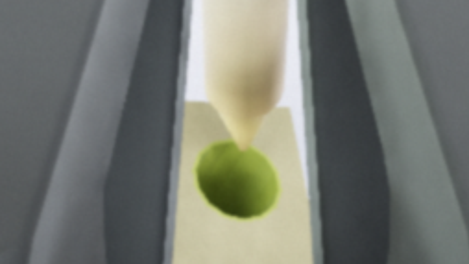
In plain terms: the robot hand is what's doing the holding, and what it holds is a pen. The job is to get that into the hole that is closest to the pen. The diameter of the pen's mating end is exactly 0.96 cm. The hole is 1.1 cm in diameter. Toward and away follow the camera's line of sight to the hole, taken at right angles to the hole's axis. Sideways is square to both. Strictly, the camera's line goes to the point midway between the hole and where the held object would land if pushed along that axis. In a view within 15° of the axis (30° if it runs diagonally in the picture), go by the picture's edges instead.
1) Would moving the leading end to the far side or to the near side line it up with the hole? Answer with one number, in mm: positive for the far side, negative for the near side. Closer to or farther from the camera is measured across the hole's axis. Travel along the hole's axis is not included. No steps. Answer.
-3.8
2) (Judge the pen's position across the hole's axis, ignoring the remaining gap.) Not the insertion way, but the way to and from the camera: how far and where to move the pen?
3.8 mm closer to the camera
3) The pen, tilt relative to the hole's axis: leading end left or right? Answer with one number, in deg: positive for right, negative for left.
+18
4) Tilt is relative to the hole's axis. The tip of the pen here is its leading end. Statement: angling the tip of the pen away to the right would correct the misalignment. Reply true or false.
false
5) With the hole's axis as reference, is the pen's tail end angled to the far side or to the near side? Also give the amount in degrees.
10° to the near side
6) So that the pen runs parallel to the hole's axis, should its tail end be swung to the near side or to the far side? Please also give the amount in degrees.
10° to the far side
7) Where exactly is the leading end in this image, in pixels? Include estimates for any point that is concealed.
(243, 147)
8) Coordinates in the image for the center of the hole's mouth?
(237, 179)
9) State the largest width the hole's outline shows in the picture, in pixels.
86
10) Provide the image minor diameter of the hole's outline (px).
69
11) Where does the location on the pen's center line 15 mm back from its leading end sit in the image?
(244, 77)
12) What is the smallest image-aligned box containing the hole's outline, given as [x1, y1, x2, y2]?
[196, 142, 277, 218]
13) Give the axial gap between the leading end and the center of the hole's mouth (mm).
1.2
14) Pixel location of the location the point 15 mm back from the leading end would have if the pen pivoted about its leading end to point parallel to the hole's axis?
(288, 84)
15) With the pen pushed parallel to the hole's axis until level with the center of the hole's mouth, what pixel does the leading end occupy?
(240, 151)
